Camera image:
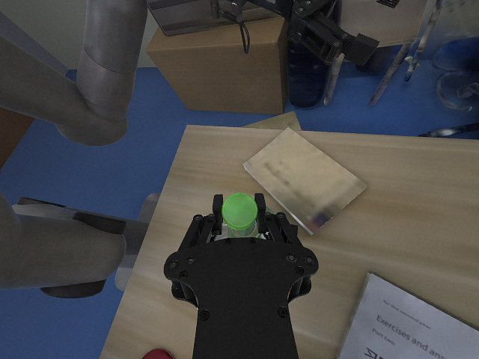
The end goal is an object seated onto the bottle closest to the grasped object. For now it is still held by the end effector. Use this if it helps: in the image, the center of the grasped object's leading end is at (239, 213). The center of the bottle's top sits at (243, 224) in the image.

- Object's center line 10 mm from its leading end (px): (239, 211)
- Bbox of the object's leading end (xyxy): [222, 197, 256, 230]
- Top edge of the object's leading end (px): (239, 197)
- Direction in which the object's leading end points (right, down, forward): [0.00, 0.35, 0.94]
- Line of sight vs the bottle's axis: 16 degrees
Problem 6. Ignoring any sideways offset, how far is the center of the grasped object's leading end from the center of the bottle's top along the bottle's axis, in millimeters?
Hard to tell from this far: about 2 to 20 mm. A closer look would settle it.
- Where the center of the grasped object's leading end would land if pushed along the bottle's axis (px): (240, 214)
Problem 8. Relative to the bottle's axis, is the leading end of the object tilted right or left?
Left
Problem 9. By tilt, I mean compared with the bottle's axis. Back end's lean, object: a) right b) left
a
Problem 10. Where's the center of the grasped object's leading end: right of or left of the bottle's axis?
Left
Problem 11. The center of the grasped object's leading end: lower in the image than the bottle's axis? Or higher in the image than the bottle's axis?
Higher
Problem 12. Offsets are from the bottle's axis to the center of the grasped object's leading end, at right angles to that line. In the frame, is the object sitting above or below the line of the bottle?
Above
